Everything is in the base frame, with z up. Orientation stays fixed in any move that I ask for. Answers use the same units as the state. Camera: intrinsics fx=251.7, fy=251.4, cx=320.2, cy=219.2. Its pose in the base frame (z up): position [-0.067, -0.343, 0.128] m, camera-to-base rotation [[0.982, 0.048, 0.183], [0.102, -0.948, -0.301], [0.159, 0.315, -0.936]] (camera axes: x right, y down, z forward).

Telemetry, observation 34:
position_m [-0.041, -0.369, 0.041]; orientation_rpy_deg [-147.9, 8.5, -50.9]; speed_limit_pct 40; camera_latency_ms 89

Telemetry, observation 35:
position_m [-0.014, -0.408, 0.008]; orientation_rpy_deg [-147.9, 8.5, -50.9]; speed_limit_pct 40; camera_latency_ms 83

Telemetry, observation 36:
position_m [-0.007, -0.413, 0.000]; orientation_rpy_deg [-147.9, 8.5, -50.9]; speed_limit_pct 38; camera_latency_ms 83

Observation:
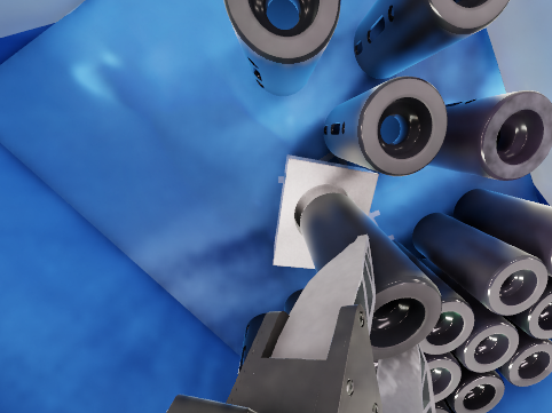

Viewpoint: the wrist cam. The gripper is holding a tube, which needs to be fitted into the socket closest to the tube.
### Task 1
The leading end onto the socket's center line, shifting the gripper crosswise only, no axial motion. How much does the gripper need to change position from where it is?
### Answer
[-0.002, 0.002, 0.000]

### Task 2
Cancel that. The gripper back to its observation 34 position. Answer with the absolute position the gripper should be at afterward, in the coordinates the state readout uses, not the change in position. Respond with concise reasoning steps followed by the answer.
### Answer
Now at [-0.007, -0.413, 0.000]
Move by [-0.034, 0.044, 0.041]
x: -0.007 - 0.034 = -0.041
y: -0.413 + 0.044 = -0.369
z: 0.000 + 0.041 = 0.041
So: [-0.041, -0.369, 0.041]
